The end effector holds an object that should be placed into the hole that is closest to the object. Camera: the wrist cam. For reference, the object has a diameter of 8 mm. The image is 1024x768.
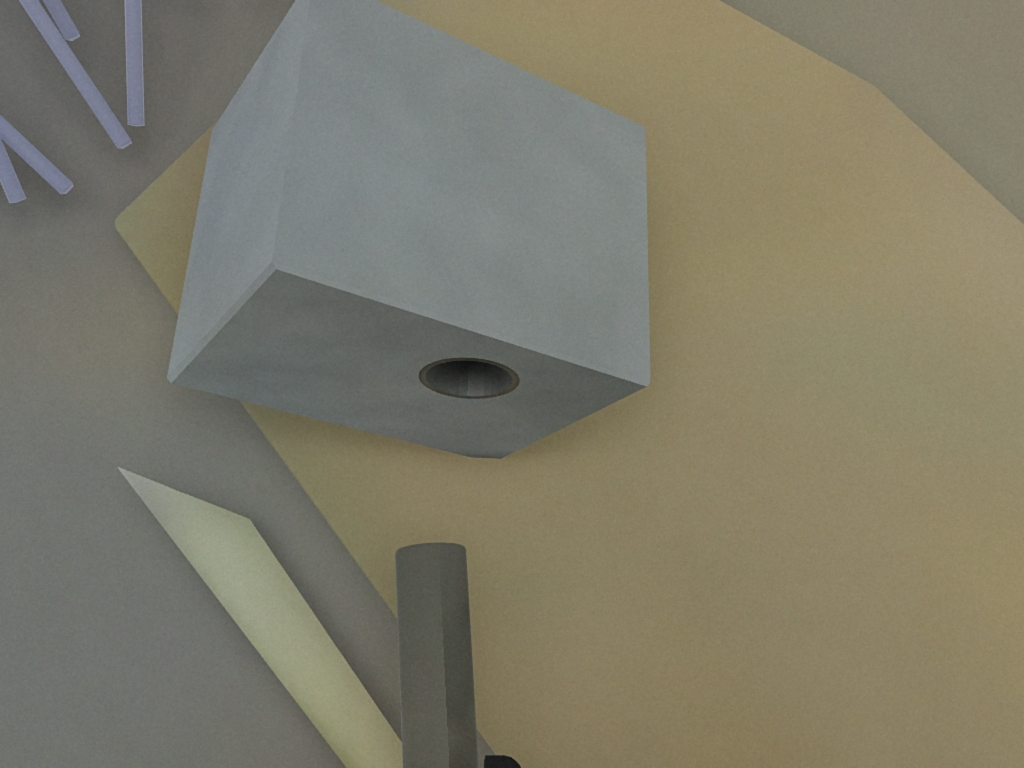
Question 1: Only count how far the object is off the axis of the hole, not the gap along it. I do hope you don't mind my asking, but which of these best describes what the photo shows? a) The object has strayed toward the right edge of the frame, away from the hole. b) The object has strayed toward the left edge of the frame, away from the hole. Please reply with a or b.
b

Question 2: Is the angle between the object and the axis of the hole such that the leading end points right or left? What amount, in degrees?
left, 6 deg

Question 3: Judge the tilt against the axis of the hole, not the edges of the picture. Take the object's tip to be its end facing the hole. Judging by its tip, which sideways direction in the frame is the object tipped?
Left

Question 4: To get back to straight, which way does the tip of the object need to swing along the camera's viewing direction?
Away from the camera

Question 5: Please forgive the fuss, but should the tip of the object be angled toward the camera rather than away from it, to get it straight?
No
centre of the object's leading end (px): [430, 548]
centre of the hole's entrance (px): [469, 379]
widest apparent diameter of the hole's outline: 87 px
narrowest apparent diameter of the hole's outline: 35 px
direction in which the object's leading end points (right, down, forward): [-0.07, -0.95, 0.32]
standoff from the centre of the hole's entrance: 21 mm
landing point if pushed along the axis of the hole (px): [441, 378]
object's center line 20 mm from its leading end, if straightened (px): [418, 734]
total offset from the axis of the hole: 3 mm
